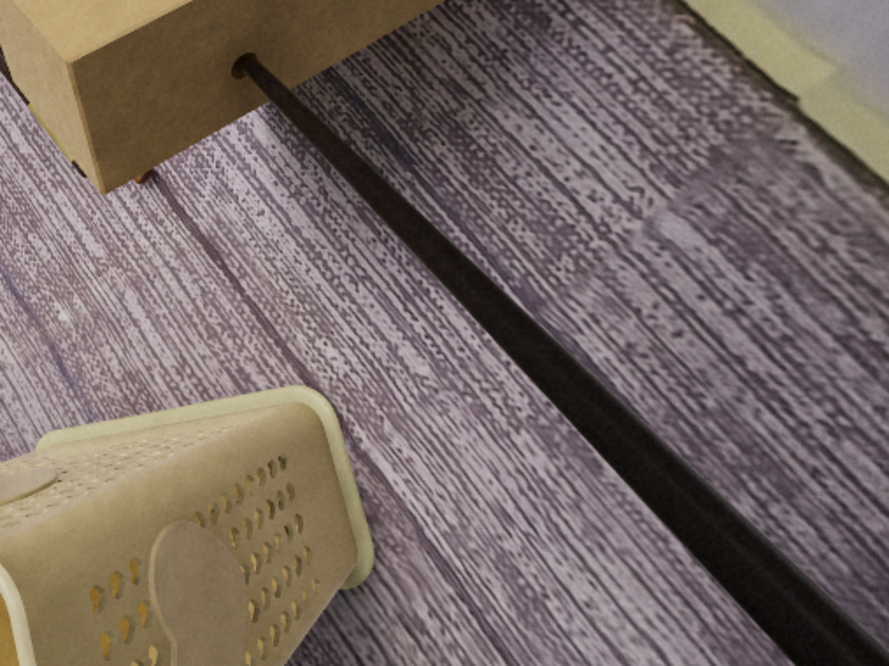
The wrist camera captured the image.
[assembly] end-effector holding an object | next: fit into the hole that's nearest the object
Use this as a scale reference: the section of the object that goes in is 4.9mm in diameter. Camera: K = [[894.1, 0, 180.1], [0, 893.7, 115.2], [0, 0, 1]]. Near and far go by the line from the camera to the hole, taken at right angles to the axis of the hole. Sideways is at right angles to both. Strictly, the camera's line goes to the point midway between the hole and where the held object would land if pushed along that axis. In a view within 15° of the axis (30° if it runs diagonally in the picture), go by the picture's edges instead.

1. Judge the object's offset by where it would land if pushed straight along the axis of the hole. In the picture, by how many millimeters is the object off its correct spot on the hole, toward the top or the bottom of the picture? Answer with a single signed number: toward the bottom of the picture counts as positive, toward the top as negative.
-1.0 mm
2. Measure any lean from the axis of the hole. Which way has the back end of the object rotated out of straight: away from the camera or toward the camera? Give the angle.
Toward the camera, 14°
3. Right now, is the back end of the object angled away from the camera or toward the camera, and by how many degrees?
Toward the camera, 14 degrees
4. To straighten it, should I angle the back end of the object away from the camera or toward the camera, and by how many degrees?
Away from the camera, 14 degrees
